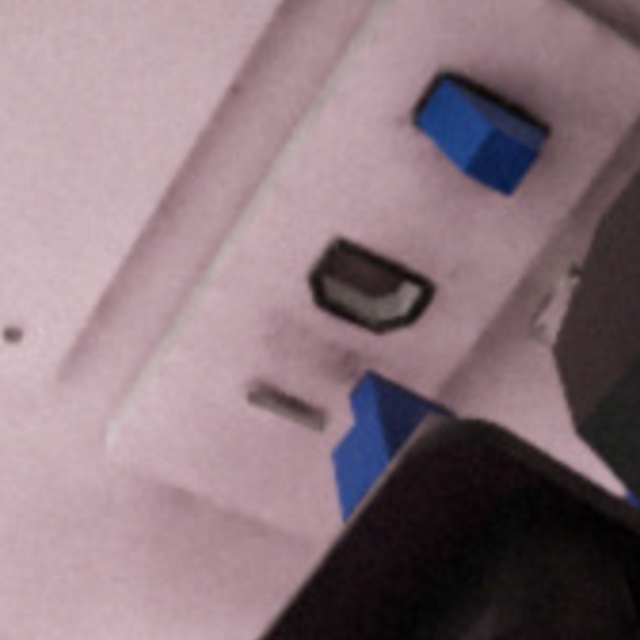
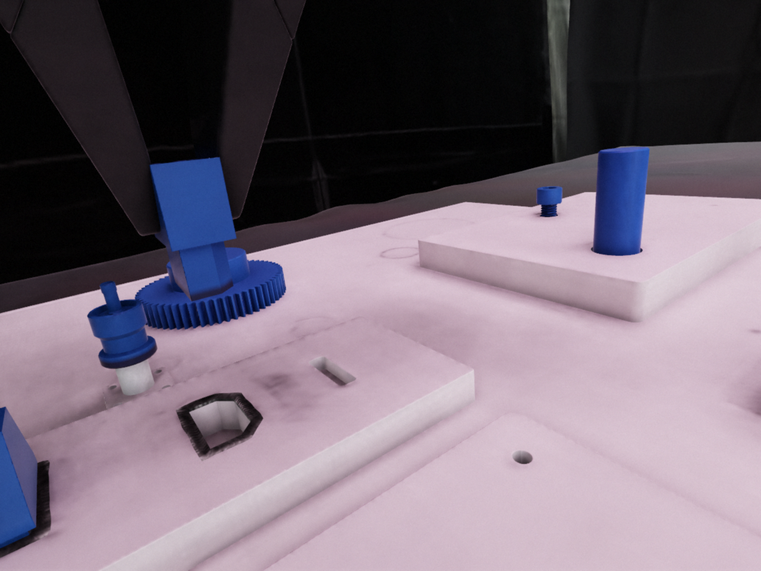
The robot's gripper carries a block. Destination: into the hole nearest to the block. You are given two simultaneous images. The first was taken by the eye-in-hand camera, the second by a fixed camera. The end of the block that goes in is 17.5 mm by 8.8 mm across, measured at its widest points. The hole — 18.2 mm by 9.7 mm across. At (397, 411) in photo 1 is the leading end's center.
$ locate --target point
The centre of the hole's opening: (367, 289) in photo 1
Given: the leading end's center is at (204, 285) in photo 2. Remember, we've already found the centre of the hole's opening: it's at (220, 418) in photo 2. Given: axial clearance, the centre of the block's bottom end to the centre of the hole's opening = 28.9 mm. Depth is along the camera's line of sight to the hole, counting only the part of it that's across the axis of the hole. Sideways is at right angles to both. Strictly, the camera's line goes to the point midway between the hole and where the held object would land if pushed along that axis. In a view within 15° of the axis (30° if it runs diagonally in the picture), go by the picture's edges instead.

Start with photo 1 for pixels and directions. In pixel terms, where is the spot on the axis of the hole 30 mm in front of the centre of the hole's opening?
(393, 386)
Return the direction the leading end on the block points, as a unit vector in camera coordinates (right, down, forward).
[-0.14, -0.38, 0.91]
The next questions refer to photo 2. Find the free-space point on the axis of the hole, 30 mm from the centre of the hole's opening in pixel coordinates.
(187, 290)
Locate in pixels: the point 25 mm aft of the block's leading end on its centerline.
(175, 162)
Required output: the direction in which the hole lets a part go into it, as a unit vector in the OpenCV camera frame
[0.10, 0.94, 0.32]
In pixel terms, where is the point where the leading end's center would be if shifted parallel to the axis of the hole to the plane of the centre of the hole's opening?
(233, 403)
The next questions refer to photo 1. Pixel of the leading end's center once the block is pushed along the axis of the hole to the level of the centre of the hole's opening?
(372, 315)
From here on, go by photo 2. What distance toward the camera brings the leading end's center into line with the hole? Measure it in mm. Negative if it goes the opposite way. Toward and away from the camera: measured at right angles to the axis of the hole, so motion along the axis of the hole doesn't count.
4.5
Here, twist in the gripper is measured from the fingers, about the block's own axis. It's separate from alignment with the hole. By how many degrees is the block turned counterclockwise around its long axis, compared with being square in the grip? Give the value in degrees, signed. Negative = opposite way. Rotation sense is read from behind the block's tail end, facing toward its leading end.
-1
